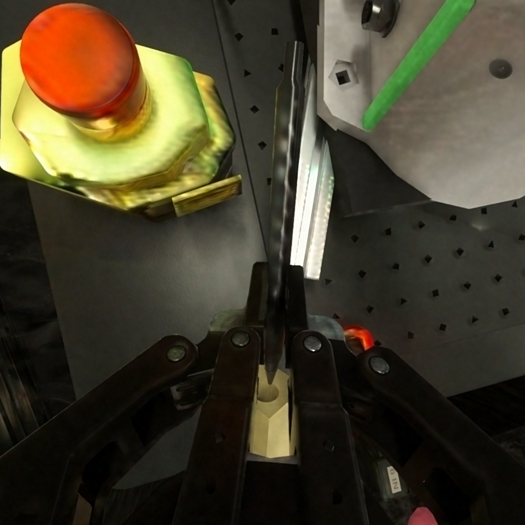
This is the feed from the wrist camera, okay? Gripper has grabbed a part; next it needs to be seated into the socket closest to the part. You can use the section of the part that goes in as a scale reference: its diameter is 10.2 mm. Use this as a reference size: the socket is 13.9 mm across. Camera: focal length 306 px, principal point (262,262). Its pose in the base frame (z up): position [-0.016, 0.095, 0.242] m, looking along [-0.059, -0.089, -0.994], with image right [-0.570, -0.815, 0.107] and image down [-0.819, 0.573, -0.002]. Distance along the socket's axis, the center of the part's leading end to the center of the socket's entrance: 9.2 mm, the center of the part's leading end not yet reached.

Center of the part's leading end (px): (270,383)
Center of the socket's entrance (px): (265,391)
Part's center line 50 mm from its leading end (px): (276,296)
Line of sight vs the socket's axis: 45°
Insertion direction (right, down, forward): [-0.05, 0.92, 0.38]
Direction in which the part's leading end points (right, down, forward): [-0.05, 0.92, 0.39]
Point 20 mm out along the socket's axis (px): (267,361)
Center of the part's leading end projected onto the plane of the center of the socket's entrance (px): (268,396)
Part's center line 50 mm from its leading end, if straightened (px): (276,296)

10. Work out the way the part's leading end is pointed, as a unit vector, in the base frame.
[-0.75, 0.53, -0.39]

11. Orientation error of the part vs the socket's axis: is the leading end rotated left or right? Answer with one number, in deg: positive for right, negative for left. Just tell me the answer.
0

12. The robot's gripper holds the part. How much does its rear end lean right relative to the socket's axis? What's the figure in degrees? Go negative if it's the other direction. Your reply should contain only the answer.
0

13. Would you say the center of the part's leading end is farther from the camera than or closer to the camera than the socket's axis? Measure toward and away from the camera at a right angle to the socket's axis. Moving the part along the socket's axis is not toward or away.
Closer

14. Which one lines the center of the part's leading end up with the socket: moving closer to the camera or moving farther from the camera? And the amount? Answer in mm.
Farther, 3 mm

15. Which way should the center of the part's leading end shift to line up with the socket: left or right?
Left

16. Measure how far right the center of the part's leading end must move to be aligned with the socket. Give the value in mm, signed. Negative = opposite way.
-2

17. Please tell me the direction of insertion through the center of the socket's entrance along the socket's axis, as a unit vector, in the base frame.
[-0.75, 0.54, -0.38]
